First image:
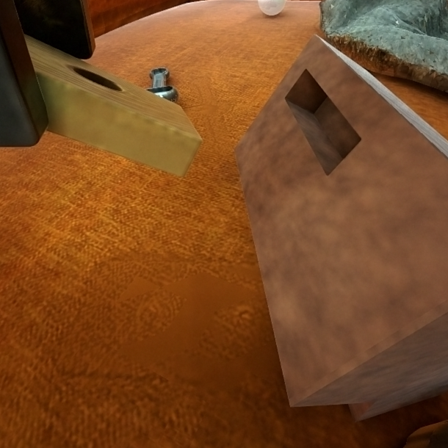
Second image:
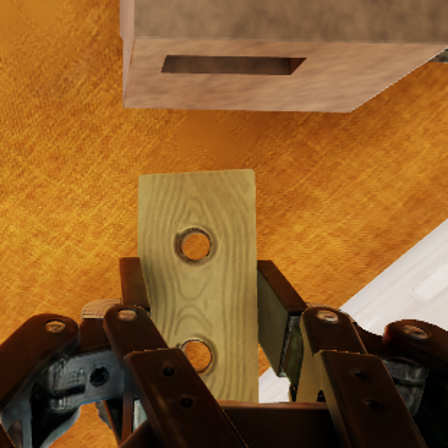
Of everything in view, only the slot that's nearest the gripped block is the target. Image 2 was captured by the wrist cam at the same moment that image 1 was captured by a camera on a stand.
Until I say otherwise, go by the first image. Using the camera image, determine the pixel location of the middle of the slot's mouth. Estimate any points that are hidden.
(315, 114)
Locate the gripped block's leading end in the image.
(183, 136)
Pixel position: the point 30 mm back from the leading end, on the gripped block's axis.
(69, 89)
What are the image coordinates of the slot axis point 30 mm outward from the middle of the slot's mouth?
(222, 64)
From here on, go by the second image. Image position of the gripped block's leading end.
(195, 174)
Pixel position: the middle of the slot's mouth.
(230, 65)
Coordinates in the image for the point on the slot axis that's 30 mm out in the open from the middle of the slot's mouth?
(231, 162)
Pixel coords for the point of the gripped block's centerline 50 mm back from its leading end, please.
(196, 319)
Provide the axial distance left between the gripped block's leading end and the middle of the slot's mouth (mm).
28.1 mm
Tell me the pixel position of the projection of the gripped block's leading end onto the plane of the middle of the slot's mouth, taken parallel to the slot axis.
(195, 97)
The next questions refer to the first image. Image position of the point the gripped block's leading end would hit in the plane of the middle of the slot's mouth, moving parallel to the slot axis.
(261, 167)
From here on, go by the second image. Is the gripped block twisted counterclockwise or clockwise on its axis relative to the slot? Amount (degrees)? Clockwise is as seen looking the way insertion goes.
Counterclockwise, 18.3°
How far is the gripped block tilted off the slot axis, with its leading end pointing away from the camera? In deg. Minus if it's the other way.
+1.3
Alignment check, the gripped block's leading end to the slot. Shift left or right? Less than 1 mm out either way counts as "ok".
Right
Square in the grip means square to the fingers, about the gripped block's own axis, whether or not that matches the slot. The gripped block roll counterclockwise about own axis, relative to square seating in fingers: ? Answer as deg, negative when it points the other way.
+17.7
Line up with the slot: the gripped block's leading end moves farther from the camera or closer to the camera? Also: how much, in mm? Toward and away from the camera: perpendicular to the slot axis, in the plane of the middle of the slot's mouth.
Closer, 23.8 mm
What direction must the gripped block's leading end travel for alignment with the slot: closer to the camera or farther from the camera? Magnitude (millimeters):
Closer, 23.8 mm
